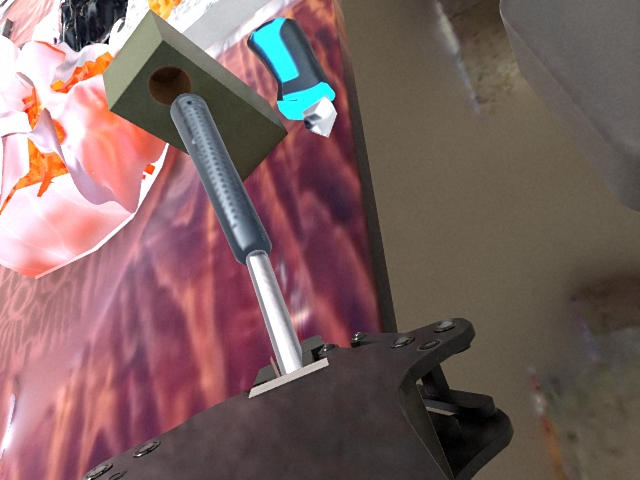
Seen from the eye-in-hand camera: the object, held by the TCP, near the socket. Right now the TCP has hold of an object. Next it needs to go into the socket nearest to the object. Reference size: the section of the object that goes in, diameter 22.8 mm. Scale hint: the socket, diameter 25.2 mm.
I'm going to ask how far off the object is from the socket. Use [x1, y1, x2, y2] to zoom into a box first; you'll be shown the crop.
[130, 40, 300, 210]
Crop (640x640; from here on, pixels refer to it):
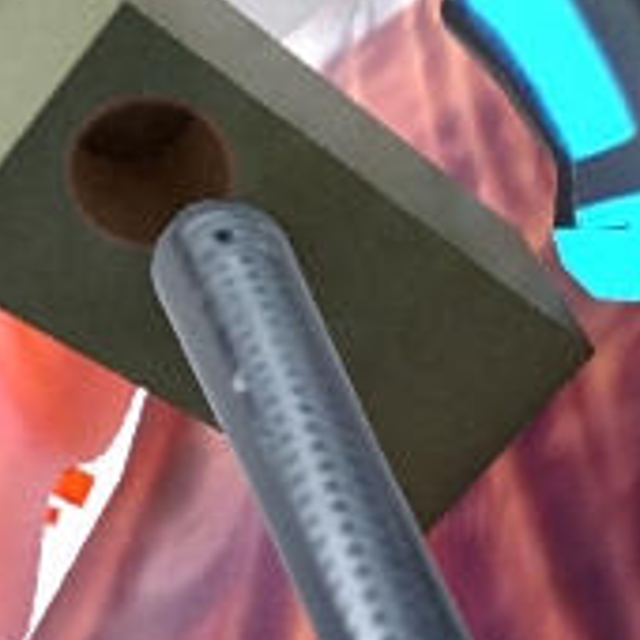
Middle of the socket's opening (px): [152, 174]
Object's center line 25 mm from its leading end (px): [241, 313]
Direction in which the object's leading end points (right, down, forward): [-0.38, -0.67, 0.64]
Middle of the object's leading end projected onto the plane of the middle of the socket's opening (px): [207, 229]

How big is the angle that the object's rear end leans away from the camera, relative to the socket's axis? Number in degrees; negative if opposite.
-1

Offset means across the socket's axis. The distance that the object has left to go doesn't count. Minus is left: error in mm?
5.2 mm

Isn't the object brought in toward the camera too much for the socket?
No

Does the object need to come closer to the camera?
Yes.
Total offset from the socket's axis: 13.3 mm
